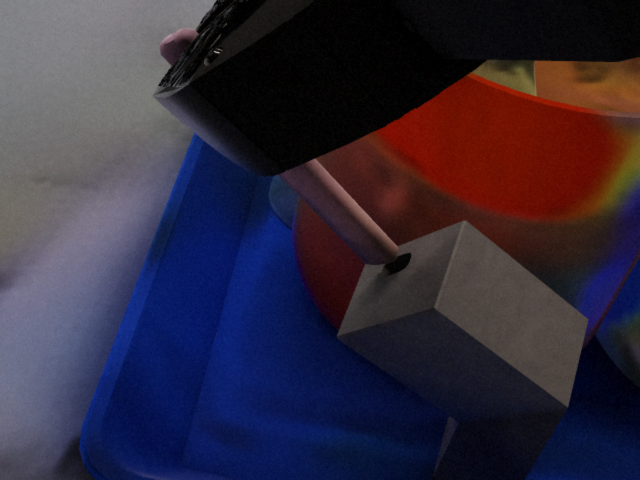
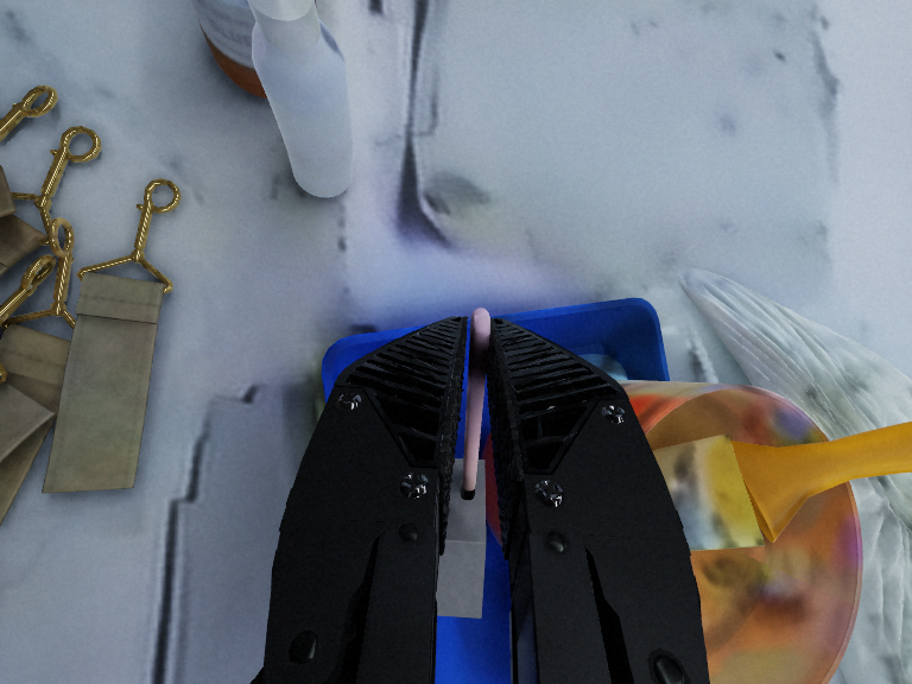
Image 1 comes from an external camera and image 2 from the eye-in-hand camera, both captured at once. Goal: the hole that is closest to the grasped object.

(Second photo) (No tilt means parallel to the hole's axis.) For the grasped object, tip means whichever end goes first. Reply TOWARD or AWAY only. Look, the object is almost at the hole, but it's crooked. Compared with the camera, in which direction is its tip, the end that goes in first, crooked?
AWAY

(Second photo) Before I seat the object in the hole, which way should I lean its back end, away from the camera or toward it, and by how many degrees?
Away from the camera, by 12 degrees.

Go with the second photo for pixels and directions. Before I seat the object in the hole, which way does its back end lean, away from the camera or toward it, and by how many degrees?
Toward the camera, by 12 degrees.

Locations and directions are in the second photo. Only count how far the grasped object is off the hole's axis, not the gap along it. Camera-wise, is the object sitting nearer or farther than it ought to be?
farther

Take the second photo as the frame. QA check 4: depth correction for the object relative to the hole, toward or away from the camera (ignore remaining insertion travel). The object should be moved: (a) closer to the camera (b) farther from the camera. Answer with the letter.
a

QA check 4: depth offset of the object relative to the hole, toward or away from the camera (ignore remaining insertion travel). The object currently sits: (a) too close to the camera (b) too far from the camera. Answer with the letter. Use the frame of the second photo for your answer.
b
